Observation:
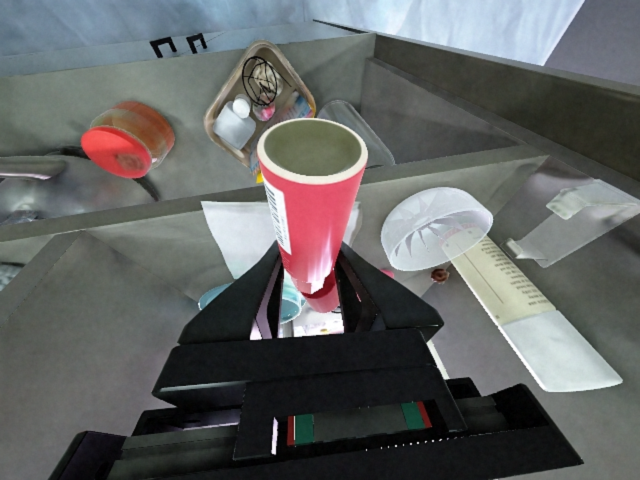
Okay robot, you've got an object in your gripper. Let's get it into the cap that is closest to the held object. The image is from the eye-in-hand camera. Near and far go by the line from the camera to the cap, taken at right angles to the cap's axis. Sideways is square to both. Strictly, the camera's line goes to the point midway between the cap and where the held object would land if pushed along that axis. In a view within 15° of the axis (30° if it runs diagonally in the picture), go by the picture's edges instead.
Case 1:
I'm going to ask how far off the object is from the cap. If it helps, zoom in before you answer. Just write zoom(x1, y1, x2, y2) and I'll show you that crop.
zoom(200, 150, 370, 320)
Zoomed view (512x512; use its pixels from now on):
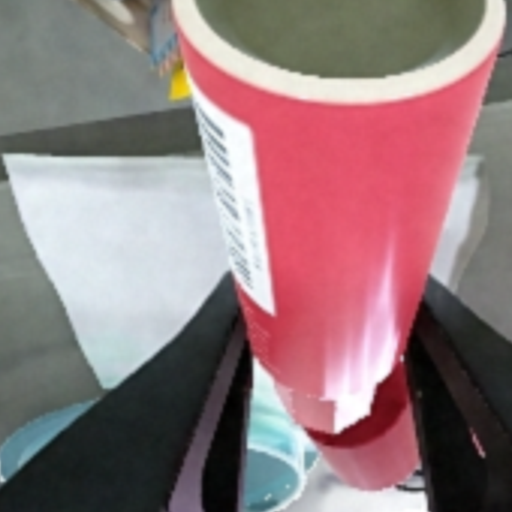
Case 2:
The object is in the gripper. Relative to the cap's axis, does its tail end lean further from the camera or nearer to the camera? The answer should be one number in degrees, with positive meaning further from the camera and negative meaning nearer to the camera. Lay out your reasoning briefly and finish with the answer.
Leading end at (326, 383)
50 mm back along its center line: (329, 292)
If it were straight, that would be at (265, 270)
The difference has a component of 40.9 px nearer to the camera
At about 3.57 px/mm, that's 40.9 / 3.57 = 11.5 mm
Its tail end leans asin(11.5 / 50) = 13° that way, so its leading end points further from the camera
So: -13
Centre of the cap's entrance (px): (350, 390)
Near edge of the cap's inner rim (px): (375, 437)
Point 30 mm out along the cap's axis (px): (323, 332)
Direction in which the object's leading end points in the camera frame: [-0.06, 0.54, 0.84]
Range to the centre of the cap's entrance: 16.3 cm
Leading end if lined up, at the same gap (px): (346, 380)
